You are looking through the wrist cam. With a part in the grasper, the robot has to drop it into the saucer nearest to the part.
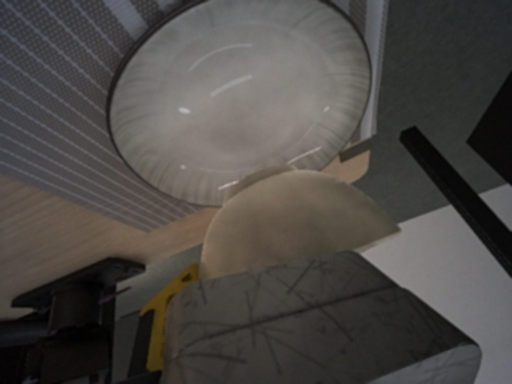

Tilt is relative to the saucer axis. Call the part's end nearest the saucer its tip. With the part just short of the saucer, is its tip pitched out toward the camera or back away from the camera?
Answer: Out toward the camera

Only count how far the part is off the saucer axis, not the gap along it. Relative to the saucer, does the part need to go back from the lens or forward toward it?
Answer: Forward toward the lens, 13 mm.

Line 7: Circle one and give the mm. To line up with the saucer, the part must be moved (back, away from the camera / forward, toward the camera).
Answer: Forward, toward the camera, 13 mm

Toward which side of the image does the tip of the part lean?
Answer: Left

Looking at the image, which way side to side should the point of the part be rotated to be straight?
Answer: Right
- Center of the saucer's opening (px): [250, 139]
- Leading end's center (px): [260, 187]
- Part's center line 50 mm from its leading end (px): [292, 253]
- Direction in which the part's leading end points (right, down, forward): [-0.39, -0.83, 0.40]
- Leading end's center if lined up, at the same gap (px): [263, 175]
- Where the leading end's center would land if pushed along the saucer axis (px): [249, 152]
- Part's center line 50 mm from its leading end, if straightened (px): [282, 254]
